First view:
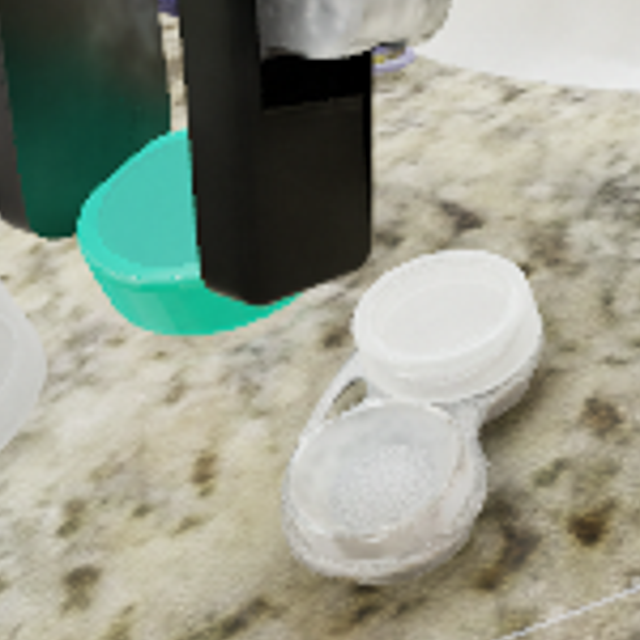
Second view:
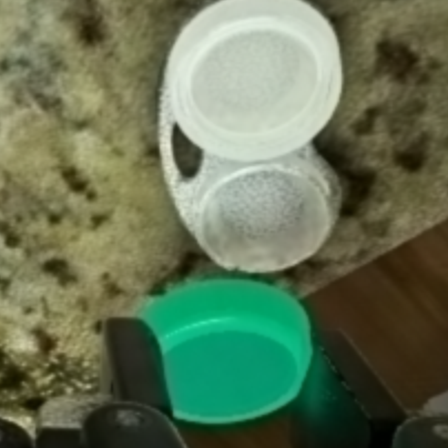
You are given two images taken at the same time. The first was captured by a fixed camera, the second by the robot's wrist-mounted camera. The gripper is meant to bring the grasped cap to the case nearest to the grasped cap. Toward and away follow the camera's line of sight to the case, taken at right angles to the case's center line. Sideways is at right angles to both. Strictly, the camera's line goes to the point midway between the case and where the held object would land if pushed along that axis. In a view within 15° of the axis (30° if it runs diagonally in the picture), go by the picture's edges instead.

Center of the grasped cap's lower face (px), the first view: [226, 245]
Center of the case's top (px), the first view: [373, 463]
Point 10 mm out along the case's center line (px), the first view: [351, 417]
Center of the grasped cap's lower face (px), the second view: [217, 337]
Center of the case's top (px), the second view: [262, 222]
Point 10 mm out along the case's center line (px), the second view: [266, 252]
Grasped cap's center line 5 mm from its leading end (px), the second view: [220, 359]
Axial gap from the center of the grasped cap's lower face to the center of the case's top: 37 mm
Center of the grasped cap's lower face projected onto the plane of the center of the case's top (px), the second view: [211, 212]
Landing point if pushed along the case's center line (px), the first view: [324, 439]
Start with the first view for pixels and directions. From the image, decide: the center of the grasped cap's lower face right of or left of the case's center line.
Left
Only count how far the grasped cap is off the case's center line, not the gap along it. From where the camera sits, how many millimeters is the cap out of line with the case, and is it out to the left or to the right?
5 mm, to the left
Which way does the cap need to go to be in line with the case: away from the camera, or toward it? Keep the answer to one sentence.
It needs to go toward the camera.
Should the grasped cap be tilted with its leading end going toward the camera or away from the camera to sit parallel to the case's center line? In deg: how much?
Toward, 8 degrees
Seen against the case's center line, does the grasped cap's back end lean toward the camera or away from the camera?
Toward
